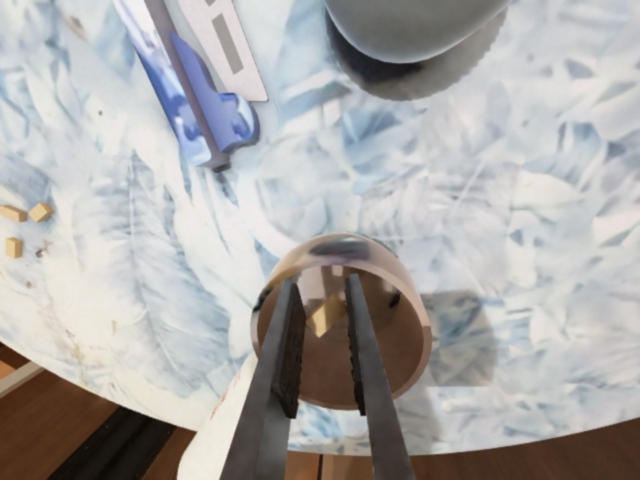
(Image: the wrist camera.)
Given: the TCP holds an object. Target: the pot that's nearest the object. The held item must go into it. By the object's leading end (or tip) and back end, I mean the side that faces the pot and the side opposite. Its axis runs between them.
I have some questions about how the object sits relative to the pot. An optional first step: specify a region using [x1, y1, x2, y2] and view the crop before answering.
[170, 110, 540, 480]
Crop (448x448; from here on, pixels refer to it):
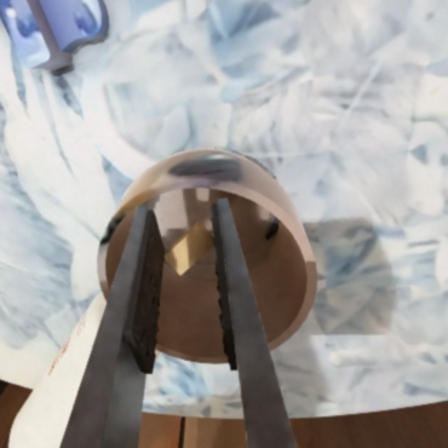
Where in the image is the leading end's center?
(190, 245)
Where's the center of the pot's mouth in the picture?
(201, 281)
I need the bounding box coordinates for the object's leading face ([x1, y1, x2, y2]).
[164, 220, 215, 268]
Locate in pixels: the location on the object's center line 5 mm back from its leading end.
(189, 250)
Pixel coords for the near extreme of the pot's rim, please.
(212, 188)
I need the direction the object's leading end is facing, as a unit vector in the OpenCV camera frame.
[0.10, -0.08, 0.99]
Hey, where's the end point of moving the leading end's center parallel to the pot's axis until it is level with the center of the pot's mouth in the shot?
(191, 239)
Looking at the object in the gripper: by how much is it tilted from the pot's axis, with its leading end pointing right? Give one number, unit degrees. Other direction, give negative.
-1
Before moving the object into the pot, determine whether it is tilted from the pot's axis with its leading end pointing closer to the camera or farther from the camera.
farther
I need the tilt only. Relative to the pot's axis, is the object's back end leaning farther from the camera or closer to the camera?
closer
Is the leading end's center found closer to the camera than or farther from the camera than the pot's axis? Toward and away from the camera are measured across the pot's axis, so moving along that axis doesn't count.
closer
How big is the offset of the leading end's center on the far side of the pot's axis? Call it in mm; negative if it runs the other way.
-20.7
